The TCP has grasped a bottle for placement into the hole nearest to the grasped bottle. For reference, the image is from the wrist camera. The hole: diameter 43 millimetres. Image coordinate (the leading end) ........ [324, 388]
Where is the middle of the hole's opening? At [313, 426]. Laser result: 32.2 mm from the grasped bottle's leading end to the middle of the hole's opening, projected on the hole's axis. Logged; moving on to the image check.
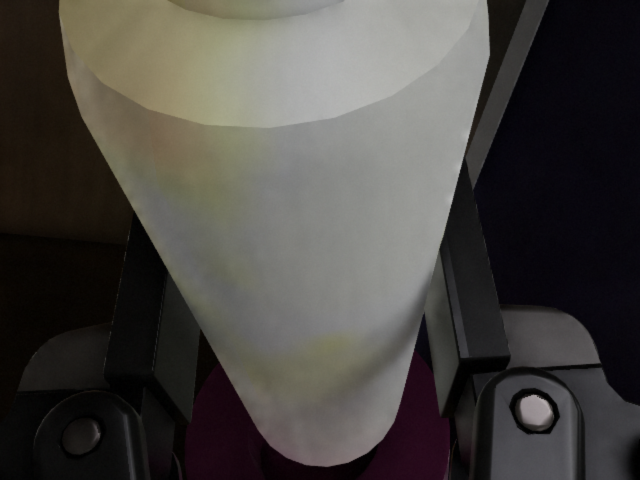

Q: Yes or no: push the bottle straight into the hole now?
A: No. Swing the bottle's back end 3 deg left and 10 deg farther from the camera, pivoting on its leading end. Move the bottle 7 mm left and 5 mm farther from the camera. Then guide it straight in.
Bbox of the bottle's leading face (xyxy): [249, 318, 401, 467]
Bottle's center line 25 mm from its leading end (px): [321, 357]
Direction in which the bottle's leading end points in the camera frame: [0.04, 0.50, 0.87]
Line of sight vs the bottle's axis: 16 deg
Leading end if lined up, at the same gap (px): [296, 382]
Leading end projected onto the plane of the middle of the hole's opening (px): [339, 432]
